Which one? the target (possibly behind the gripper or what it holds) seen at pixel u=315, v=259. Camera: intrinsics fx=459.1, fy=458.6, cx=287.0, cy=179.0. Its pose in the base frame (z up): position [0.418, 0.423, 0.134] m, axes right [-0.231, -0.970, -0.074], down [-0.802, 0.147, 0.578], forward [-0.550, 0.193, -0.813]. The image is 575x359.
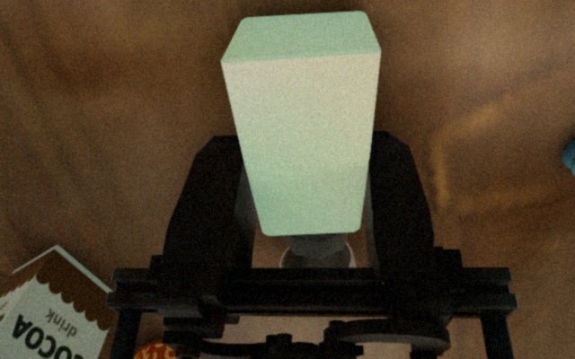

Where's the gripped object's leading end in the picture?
[315, 235]
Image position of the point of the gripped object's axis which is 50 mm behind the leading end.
[308, 97]
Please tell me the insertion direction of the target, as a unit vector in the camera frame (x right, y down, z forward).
[0.24, 0.76, 0.60]
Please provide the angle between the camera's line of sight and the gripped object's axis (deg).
48°
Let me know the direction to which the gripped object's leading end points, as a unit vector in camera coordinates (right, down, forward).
[0.07, 0.82, 0.56]
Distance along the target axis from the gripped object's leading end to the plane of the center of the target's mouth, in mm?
15.6 mm
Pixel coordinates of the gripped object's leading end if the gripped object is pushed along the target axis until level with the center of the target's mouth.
[324, 265]
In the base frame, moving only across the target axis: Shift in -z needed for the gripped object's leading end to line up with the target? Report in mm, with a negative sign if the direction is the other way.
3.2
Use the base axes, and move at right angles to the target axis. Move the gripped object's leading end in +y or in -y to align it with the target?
+y
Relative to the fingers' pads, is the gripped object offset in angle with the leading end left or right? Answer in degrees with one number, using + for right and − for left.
0
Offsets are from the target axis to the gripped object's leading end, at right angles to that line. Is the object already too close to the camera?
Yes
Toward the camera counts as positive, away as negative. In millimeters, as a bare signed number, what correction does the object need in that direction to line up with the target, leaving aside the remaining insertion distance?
-3.8
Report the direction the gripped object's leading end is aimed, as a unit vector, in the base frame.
[-0.99, 0.16, 0.01]
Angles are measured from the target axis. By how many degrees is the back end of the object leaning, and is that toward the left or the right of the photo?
10°, toward the right.
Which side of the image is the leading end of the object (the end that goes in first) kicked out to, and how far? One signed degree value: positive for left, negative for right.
10°
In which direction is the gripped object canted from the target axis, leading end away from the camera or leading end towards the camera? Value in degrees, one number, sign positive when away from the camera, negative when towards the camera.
-2
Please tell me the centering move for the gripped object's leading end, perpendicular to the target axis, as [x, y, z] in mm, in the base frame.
[0.2, 3.2, -3.2]
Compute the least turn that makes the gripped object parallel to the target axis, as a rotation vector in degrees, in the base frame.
[-1, -4, 9]
